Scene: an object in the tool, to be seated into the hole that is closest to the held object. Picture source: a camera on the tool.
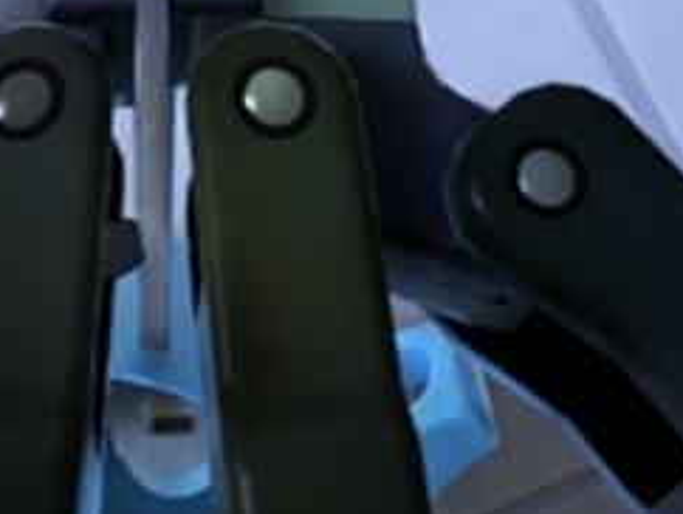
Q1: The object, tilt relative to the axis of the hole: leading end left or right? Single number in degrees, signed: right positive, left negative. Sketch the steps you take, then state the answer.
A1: Leading end at (153, 348)
50 mm back along its center line: (154, 219)
If it were straight, that would be at (125, 273)
The difference has a component of 27.3 px right
At about 8.06 px/mm, that's 27.3 / 8.06 = 3.4 mm
Its rear end leans asin(3.4 / 50) = 4° that way, so its leading end points left
Answer: -4

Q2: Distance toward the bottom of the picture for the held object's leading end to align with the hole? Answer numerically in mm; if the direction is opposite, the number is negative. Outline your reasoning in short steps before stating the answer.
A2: Leading end at (153, 348), hole at (167, 415)
Gap along the axis ≈ 21.9 mm
Pushed straight in, it lands at (163, 373)
Its miss has a component of 41.9 px toward the top of the picture
Scale that way ≈ 6.71 px/mm
Offset = 41.9 / 6.71 = 6.2 mm
Answer: 6.2

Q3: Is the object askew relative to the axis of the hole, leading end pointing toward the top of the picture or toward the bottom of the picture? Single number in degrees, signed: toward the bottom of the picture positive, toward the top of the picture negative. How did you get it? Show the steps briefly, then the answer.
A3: Leading end at (153, 348)
50 mm back along its center line: (154, 219)
If it were straight, that would be at (125, 273)
The difference has a component of 54.9 px toward the top of the picture
At about 8.33 px/mm, that's 54.9 / 8.33 = 6.6 mm
Its rear end leans asin(6.6 / 50) = 8° that way, so its leading end points toward the bottom of the picture
Answer: 8

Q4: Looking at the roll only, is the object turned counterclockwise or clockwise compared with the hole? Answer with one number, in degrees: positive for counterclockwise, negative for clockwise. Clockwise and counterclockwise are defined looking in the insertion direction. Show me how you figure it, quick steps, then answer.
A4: Across its leading end, its midline runs from (138, 346) to (169, 350)
Matched to the hole, that would run from (138, 349) to (169, 348)
So it's rolled about 8° clockwise
Answer: -8

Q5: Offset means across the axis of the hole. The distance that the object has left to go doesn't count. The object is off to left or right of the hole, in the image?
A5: Left

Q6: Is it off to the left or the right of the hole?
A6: left
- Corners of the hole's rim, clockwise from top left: (142, 398), (193, 396), (194, 432), (142, 435)
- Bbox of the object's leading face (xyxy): [138, 342, 169, 354]
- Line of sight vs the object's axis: 17 deg
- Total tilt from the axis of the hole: 9 deg
